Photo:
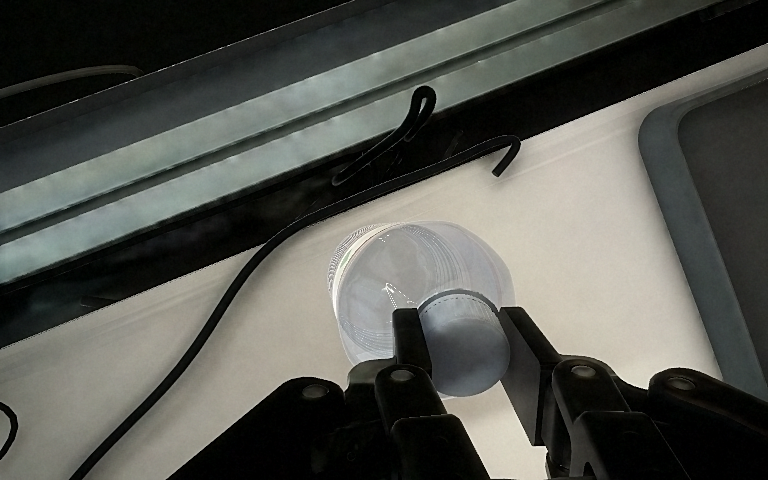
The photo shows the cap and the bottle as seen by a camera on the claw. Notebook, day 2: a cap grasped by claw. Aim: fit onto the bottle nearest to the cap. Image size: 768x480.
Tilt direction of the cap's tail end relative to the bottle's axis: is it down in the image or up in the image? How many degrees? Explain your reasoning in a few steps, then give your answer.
Leading end at (454, 329)
10 mm back along its center line: (460, 346)
If it were straight, that would be at (463, 335)
The difference has a component of 12.0 px down in the image
At about 3.57 px/mm, that's 12.0 / 3.57 = 3.4 mm
Its tail end leans asin(3.4 / 10) = 20° that way, so its leading end points up in the image
Answer: 20 degrees down

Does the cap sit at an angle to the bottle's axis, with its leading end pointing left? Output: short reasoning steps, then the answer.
Leading end at (454, 329)
10 mm back along its center line: (460, 346)
If it were straight, that would be at (463, 335)
The difference has a component of 2.6 px left
At about 3.49 px/mm, that's 2.6 / 3.49 = 0.7 mm
Its tail end leans asin(0.7 / 10) = 4° that way, so its leading end points right
Answer: No

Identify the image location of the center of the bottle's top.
(450, 326)

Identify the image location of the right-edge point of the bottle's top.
(487, 325)

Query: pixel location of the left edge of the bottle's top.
(411, 327)

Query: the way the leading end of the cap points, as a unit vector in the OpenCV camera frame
[-0.04, -0.36, 0.93]

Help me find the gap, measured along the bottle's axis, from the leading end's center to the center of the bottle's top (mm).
5.7

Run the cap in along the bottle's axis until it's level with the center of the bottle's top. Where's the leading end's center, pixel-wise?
(450, 325)

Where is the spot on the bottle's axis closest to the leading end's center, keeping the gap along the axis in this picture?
(454, 329)
